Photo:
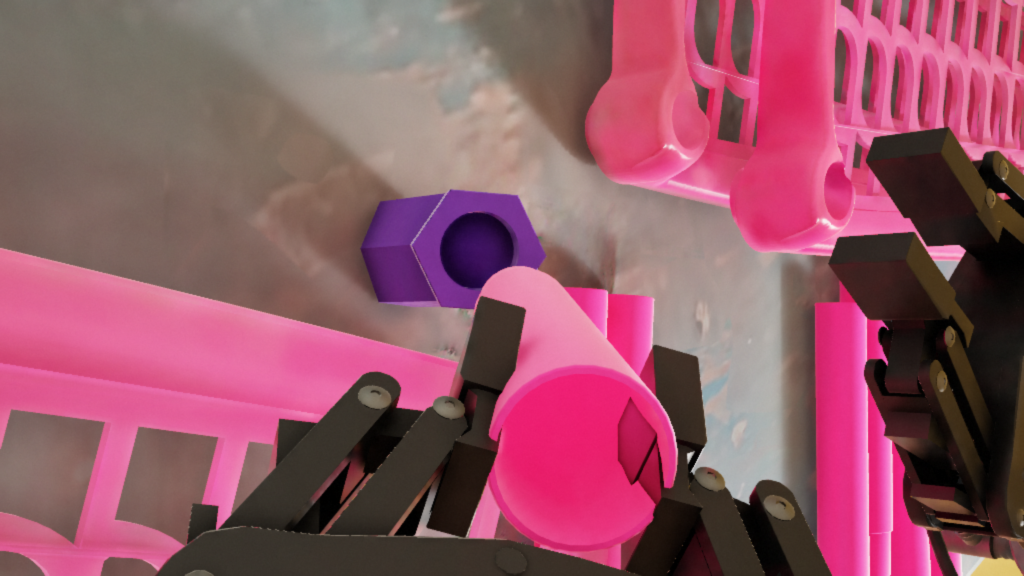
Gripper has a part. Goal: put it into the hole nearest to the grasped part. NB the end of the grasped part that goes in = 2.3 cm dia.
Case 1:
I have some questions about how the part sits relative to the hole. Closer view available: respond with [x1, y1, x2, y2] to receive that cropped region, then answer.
[400, 110, 680, 390]
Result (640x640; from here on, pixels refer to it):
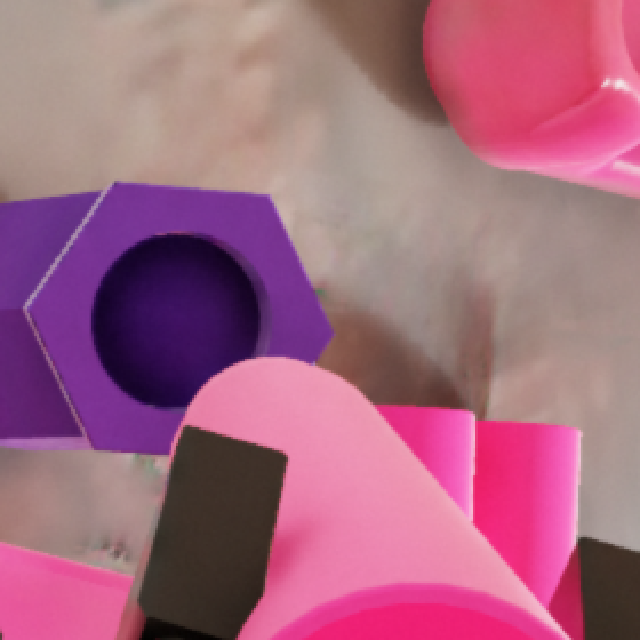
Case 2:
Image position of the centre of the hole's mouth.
[182, 322]
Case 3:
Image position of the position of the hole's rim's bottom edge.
[182, 413]
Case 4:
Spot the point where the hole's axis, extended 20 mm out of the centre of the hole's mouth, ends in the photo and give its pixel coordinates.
[194, 324]
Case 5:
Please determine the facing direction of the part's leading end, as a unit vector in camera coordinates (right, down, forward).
[-0.04, -0.11, 0.99]
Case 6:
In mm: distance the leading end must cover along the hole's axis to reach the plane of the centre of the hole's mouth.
Unclear from nearly end-on: probably 12 to 48 mm. A side view would help.
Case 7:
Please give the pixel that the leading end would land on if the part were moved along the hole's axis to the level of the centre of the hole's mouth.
[244, 434]
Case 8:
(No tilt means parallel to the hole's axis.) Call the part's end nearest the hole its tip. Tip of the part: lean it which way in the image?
Left
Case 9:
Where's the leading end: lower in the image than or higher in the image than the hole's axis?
Lower
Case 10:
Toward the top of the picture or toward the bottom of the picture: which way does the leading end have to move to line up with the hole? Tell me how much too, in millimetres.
Up, 15.1 mm
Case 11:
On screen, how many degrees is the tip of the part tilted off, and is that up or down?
4°, up
